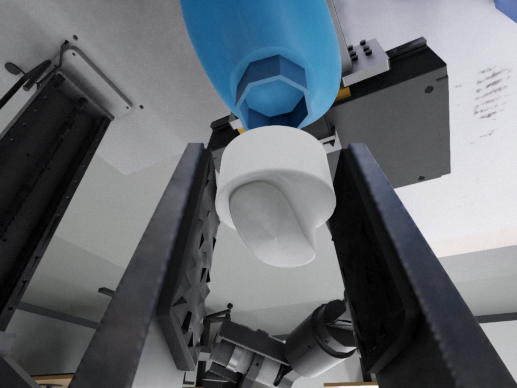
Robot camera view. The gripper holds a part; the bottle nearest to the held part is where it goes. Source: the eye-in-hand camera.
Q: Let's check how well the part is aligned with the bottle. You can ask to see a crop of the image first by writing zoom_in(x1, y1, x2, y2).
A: zoom_in(140, 0, 420, 280)
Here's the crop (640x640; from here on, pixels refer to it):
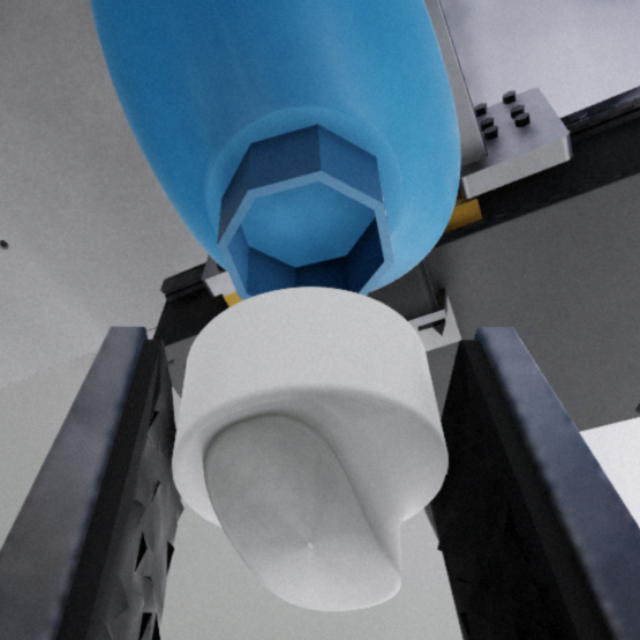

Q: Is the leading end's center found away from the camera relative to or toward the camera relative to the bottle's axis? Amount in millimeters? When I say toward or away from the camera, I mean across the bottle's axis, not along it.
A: 3.0 mm away

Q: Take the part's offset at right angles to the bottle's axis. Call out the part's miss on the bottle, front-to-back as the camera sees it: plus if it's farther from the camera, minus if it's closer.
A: +3.0 mm

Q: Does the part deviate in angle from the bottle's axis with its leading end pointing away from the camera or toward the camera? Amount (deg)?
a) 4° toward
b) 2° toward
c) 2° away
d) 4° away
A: b

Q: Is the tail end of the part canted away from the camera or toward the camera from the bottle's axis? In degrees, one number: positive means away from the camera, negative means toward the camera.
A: 2

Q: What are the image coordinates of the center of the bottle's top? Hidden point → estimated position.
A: (306, 254)

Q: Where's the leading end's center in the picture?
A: (305, 380)

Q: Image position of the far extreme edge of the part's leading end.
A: (308, 449)

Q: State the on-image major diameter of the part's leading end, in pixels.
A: 241

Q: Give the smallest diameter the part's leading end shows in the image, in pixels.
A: 162

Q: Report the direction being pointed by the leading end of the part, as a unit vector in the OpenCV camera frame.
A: [0.01, -0.81, 0.59]

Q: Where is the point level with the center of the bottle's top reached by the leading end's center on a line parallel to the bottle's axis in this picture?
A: (302, 270)
